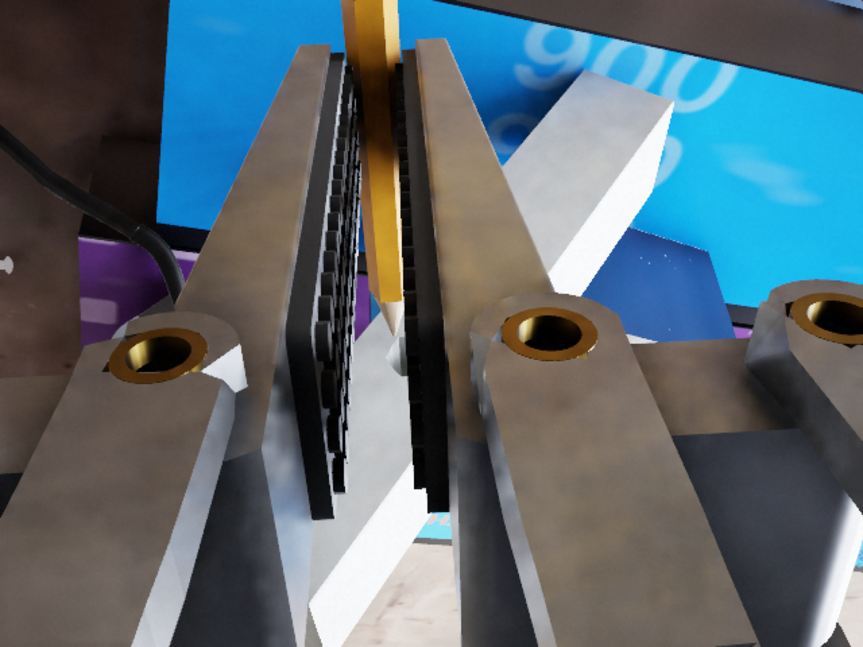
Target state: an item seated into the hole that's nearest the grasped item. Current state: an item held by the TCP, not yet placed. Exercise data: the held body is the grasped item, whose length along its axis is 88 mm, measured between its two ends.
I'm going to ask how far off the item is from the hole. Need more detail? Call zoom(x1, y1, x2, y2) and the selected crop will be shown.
zoom(300, 220, 480, 400)
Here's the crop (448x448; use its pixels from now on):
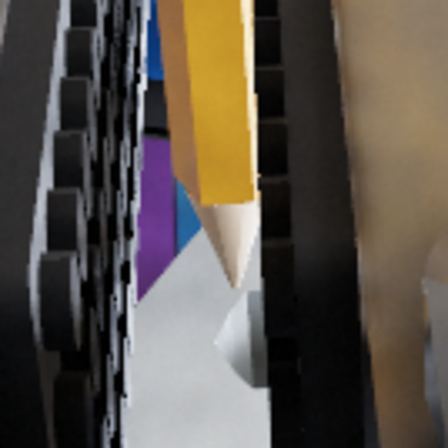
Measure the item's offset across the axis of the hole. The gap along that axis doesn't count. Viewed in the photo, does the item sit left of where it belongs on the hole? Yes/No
Yes
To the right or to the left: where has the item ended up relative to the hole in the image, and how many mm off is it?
To the left, 3.4 mm
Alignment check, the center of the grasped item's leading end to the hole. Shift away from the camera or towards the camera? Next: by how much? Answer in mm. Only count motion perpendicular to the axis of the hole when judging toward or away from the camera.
3.6 mm towards
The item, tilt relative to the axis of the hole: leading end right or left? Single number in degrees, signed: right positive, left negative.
0
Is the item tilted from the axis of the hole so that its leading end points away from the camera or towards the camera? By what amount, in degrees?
7° towards
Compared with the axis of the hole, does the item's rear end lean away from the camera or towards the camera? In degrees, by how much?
7° away
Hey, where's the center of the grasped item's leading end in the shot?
(235, 286)
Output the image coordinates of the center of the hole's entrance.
(283, 337)
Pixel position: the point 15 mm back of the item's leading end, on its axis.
(224, 141)
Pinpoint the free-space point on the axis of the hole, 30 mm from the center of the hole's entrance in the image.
(269, 71)
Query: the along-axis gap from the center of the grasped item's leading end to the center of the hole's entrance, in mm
2.1
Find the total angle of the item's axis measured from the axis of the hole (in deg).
7
